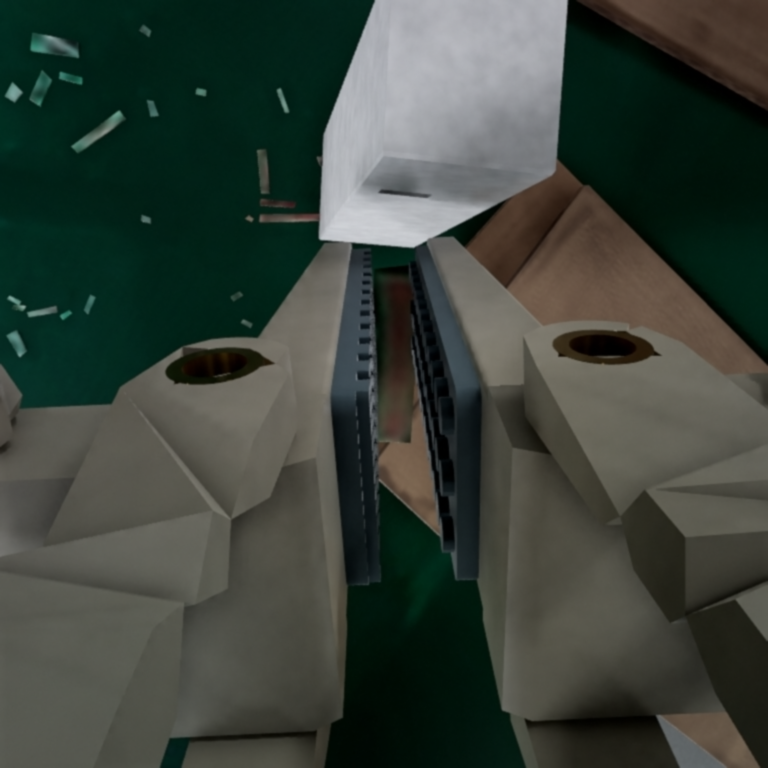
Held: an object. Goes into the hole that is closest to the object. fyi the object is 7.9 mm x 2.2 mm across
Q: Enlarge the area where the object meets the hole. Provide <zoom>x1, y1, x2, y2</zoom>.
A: <zoom>200, 140, 510, 450</zoom>
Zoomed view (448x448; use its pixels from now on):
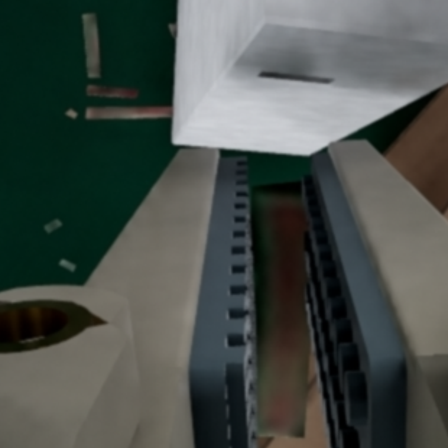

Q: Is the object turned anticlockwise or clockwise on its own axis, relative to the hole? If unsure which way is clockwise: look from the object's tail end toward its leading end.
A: anticlockwise

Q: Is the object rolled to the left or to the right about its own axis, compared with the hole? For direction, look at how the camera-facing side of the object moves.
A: left

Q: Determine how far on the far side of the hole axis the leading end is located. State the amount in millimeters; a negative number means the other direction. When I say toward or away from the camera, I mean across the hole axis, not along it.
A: 0

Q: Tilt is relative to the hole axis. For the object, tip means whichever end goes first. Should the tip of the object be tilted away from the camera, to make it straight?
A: No

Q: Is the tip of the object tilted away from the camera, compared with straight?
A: Yes

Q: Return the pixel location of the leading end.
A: (286, 178)

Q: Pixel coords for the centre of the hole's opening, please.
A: (296, 77)

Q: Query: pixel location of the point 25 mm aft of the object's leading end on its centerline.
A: (275, 396)

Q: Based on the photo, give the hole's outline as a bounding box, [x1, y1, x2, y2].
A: [256, 71, 336, 84]

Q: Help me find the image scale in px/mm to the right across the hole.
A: 8.8

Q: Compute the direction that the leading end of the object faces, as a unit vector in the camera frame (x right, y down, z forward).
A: [0.05, -1.00, 0.03]

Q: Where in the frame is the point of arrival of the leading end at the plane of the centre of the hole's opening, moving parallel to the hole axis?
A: (292, 77)

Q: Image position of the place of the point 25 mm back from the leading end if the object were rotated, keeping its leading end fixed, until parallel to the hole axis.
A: (275, 394)

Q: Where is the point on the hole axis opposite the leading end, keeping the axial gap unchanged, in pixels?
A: (290, 178)

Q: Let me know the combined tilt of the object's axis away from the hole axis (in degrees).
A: 5.8°
